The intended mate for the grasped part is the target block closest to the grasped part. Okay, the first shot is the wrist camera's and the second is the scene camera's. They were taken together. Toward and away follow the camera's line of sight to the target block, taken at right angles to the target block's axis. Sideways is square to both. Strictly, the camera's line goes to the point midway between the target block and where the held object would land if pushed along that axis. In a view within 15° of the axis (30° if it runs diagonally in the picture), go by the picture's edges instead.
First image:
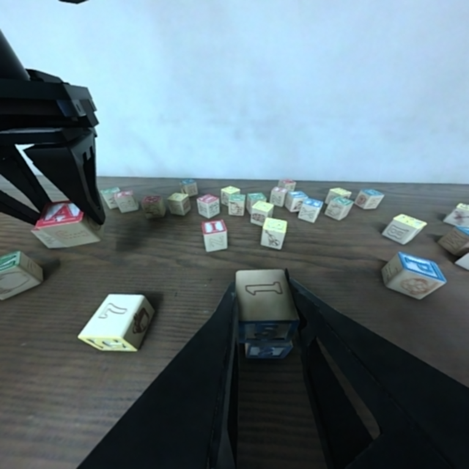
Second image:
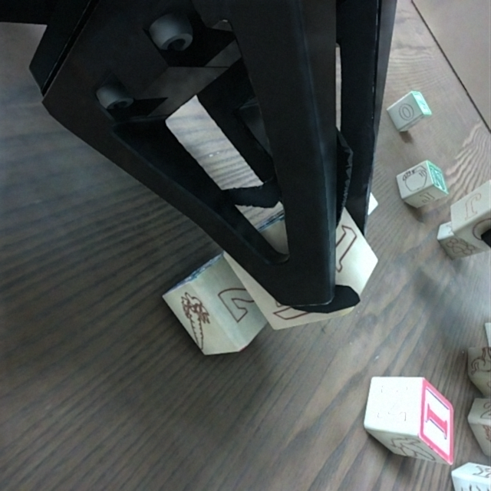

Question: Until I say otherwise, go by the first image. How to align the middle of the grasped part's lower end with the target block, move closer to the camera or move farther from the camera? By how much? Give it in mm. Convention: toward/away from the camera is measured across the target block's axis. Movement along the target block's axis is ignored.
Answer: Farther, 4.4 mm
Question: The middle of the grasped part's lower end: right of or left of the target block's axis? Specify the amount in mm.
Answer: Left, 4.8 mm
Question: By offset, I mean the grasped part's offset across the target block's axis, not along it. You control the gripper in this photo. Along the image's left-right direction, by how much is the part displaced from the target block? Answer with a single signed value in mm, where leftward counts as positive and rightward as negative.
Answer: +4.8 mm
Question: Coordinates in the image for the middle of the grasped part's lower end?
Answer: (260, 316)
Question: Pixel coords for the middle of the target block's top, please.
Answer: (267, 320)
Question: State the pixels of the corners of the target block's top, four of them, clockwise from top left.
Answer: (246, 300), (281, 300), (293, 346), (249, 346)
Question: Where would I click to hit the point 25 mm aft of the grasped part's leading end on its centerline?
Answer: (262, 296)
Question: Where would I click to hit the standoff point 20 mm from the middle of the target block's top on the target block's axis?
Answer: (271, 307)
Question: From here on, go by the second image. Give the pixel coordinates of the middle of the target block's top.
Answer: (243, 290)
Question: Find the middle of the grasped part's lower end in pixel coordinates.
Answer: (269, 270)
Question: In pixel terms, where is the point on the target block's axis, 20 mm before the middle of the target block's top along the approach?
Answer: (278, 277)
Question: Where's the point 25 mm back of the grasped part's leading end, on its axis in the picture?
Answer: (325, 245)
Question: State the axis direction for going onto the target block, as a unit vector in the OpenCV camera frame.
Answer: [-0.56, 0.33, 0.76]
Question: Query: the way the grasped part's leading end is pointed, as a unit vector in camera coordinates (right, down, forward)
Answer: [-0.61, 0.35, 0.71]
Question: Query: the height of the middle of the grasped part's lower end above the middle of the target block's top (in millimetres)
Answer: 11.2 mm
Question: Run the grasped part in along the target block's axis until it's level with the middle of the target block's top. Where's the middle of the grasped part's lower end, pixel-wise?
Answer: (250, 277)
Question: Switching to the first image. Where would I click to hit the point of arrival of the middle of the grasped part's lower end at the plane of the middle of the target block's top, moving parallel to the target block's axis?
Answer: (258, 323)
